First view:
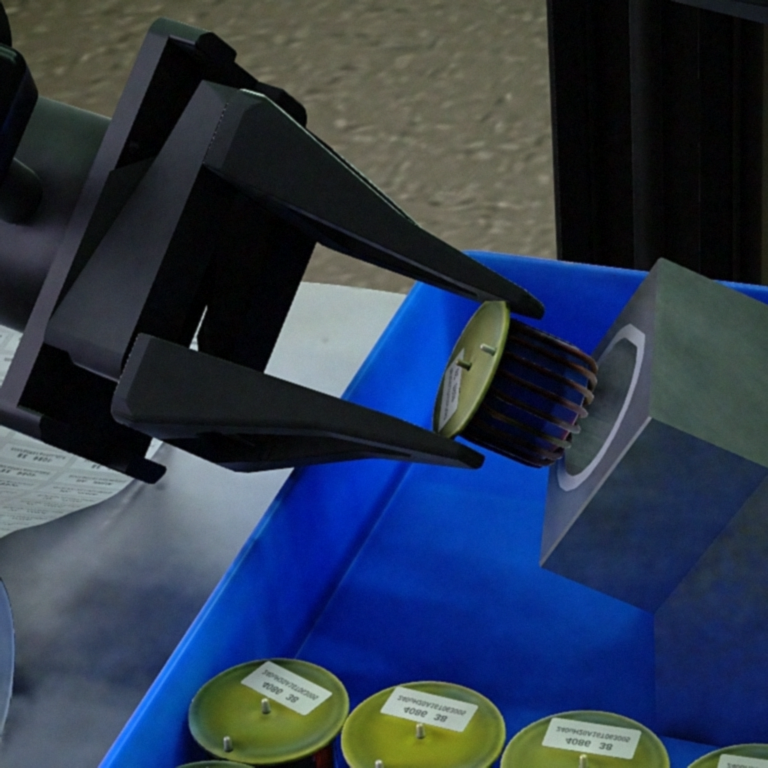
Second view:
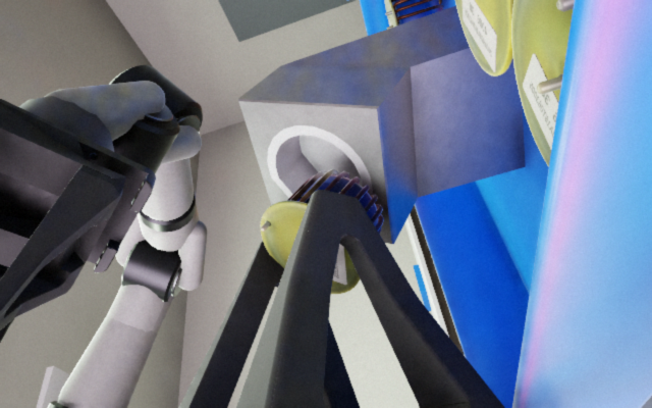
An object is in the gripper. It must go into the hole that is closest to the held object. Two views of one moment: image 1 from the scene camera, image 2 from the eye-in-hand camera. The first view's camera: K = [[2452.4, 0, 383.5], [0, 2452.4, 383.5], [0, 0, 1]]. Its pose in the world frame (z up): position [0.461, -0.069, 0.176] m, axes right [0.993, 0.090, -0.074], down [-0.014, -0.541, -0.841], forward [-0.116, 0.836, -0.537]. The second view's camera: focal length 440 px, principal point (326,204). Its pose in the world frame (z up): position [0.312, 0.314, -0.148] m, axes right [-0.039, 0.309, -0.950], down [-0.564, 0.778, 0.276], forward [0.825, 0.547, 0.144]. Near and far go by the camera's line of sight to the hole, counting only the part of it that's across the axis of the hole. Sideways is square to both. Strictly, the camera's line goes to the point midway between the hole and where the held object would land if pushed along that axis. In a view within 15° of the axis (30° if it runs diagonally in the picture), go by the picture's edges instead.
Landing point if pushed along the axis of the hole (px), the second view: (349,199)
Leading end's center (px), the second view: (346,203)
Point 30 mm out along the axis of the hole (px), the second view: (273,233)
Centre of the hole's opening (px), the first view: (600,404)
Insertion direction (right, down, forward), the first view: [0.90, 0.38, 0.19]
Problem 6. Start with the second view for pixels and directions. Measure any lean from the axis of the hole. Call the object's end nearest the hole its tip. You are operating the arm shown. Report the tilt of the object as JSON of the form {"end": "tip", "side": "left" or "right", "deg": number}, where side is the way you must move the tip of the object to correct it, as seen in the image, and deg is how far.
{"end": "tip", "side": "left", "deg": 3}
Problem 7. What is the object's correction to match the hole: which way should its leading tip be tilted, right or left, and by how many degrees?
Left, 3 degrees
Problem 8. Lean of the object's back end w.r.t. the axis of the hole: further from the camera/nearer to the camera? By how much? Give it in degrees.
1 degree nearer
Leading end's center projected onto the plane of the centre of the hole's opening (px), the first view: (579,414)
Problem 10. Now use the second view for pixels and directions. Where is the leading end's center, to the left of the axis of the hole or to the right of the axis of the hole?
Right
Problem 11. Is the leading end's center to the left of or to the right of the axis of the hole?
Right
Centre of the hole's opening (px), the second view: (317,178)
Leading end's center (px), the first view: (570,411)
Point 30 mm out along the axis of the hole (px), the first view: (480,352)
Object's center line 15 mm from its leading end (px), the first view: (513,386)
